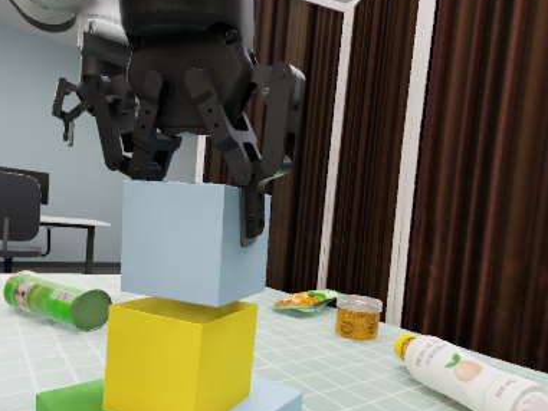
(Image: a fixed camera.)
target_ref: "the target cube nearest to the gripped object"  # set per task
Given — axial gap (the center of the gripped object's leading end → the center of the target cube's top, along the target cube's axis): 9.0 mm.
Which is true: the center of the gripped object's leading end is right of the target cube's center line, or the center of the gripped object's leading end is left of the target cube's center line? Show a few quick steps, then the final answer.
Bottom at (198, 292), target cube at (189, 303)
Gap along the axis ≈ 9.0 mm
Pushed straight on, it lands at (197, 304)
Its miss has a component of 7.6 px right
Scale that way ≈ 1.52 px/mm
Offset = 7.6 / 1.52 = 5.0 mm
So: Right
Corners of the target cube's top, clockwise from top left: (108, 303), (180, 289), (259, 304), (203, 324)
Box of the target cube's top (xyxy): [108, 289, 259, 324]
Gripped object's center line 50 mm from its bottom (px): (202, 218)
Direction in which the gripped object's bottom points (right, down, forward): [-0.07, 0.99, 0.08]
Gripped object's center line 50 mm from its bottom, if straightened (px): (204, 218)
